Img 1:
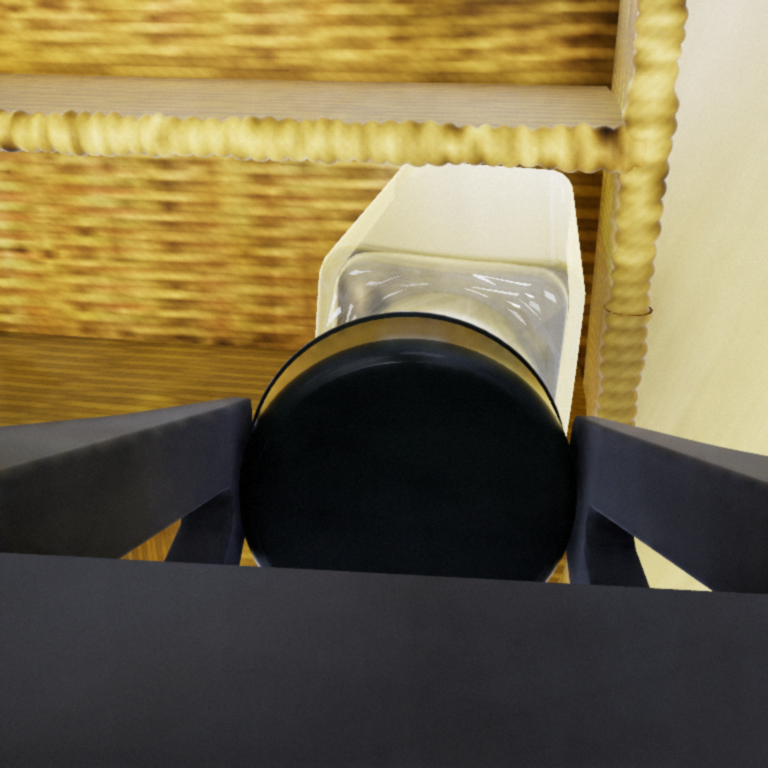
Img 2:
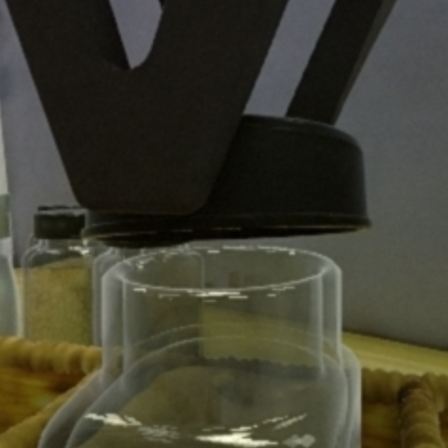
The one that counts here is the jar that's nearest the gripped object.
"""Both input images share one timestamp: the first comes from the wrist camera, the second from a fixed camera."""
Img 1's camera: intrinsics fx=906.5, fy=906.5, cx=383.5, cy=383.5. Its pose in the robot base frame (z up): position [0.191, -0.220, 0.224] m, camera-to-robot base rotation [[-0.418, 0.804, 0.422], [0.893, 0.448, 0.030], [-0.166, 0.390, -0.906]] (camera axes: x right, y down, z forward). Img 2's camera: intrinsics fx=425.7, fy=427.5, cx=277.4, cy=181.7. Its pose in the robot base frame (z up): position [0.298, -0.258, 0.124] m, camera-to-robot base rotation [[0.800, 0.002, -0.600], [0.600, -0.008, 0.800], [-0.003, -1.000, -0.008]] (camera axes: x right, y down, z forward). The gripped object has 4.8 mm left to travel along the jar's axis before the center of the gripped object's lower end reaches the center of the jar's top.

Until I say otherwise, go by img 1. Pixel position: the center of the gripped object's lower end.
[406, 463]

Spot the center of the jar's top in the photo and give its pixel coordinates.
[425, 437]

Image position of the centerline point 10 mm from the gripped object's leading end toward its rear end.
[407, 496]

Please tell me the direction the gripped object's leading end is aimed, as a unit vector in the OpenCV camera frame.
[0.01, -0.33, 0.94]

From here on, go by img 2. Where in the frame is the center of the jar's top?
[225, 263]

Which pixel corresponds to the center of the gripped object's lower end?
[232, 235]

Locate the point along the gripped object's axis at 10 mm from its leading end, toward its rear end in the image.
[230, 173]

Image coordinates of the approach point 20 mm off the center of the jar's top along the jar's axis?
[224, 140]

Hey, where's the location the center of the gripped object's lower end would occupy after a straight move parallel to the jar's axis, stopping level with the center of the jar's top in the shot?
[232, 265]

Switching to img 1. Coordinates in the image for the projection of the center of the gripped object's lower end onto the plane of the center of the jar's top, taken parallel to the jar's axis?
[411, 447]

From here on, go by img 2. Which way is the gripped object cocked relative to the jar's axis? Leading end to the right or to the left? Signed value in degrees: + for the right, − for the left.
1

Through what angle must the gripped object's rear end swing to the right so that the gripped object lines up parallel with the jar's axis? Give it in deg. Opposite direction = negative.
1

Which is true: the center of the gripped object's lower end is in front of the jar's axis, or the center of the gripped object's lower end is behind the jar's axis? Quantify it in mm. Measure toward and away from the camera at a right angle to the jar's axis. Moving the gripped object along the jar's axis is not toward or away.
in front, 2.5 mm

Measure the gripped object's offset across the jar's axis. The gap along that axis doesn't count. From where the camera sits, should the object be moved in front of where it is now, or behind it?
behind

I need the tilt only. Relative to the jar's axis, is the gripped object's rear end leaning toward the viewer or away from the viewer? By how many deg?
away, 10 degrees

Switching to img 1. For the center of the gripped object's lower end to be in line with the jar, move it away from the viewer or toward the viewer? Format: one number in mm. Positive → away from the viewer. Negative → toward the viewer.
-2.3

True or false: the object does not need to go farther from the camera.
True
